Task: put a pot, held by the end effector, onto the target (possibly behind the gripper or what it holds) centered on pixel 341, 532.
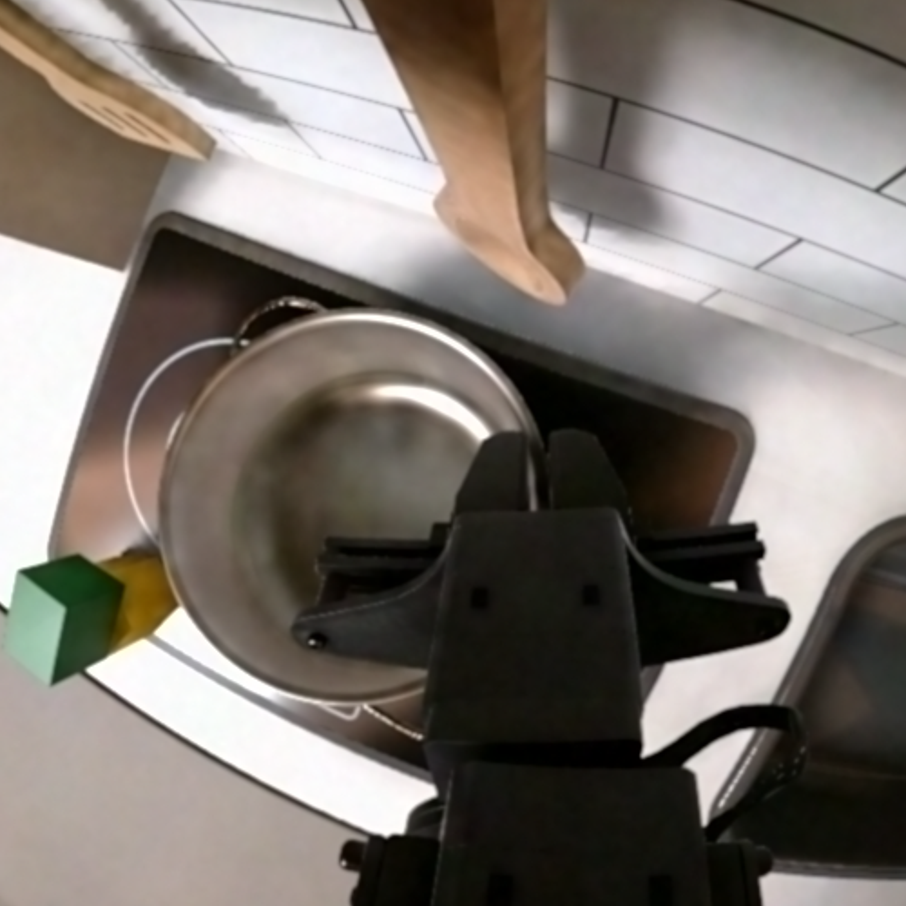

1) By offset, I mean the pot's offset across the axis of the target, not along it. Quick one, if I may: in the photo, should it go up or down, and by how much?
Down, 9.9 mm
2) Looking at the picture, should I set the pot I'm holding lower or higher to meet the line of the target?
lower
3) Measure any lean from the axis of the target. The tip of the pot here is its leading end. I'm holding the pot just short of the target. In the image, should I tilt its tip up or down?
Up
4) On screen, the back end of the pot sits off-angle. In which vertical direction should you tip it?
Down
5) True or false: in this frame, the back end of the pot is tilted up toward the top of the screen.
True
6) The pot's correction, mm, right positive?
-21.0 mm
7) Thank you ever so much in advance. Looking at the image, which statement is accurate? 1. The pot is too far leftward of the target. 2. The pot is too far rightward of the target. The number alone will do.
2
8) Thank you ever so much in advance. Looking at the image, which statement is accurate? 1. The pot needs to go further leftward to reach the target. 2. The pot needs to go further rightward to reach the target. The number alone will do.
1
